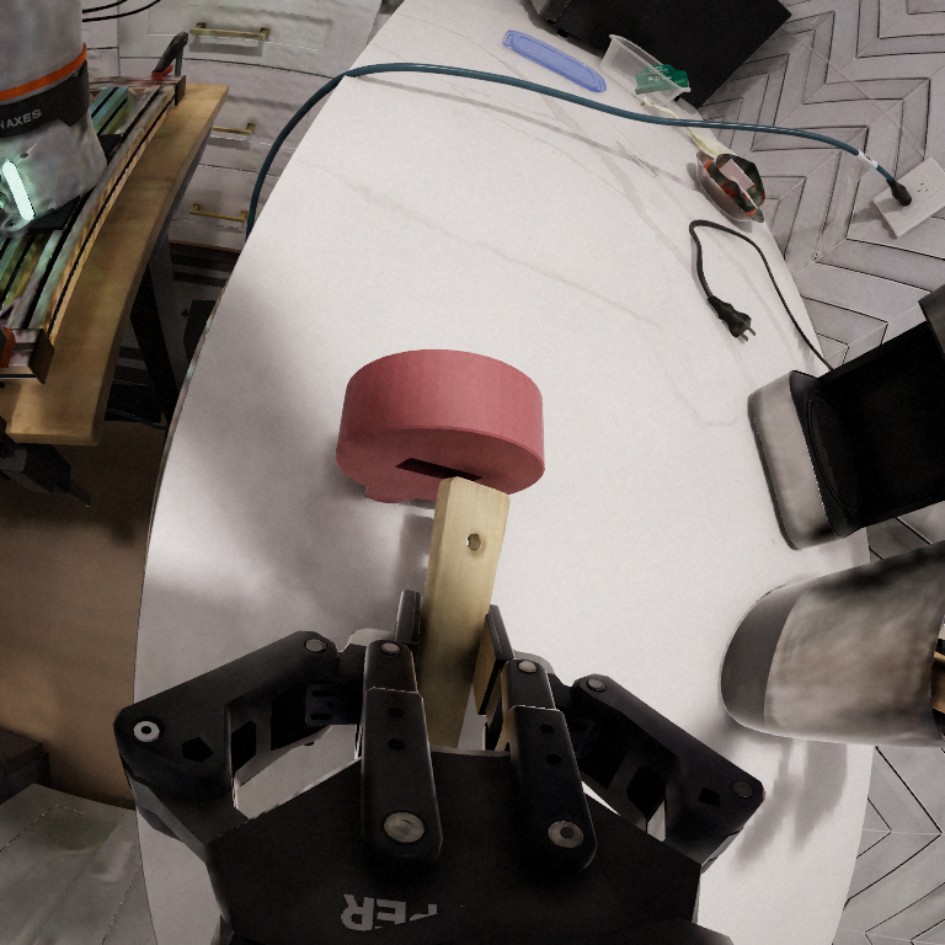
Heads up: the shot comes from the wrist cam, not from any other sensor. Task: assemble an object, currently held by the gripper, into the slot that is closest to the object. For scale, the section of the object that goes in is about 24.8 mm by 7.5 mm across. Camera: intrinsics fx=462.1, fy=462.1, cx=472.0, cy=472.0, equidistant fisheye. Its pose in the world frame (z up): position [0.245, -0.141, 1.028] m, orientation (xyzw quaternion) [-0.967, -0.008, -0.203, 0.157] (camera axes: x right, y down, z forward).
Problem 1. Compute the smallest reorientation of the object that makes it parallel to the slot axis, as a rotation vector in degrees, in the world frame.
[-6, 1, 5]
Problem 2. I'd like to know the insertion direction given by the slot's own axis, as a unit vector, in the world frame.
[0.08, 1.00, 0.00]
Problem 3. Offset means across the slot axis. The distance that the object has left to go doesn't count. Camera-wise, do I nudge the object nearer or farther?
nearer
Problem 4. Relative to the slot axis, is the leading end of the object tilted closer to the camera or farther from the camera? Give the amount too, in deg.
closer, 4°
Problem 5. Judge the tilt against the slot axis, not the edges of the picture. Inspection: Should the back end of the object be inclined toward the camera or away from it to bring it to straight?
The back end should be inclined 4° toward the camera.
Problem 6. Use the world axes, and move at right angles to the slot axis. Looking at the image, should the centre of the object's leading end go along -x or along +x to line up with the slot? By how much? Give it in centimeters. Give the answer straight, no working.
-x, 1.24 cm
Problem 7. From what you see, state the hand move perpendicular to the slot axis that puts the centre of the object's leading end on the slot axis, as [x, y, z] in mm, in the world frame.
[-12.4, 1.0, -2.5]
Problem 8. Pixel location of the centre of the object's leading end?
[476, 485]
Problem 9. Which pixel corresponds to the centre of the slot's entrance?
[439, 472]
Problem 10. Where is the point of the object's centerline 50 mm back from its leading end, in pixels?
[452, 635]
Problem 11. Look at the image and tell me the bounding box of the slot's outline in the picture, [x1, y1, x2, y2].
[393, 457, 484, 485]
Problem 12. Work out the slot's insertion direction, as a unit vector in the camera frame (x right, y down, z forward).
[0.03, -0.94, 0.34]
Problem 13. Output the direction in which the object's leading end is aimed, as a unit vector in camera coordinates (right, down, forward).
[0.15, -0.95, 0.27]
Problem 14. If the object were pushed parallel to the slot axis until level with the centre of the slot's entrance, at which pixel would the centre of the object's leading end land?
[476, 475]
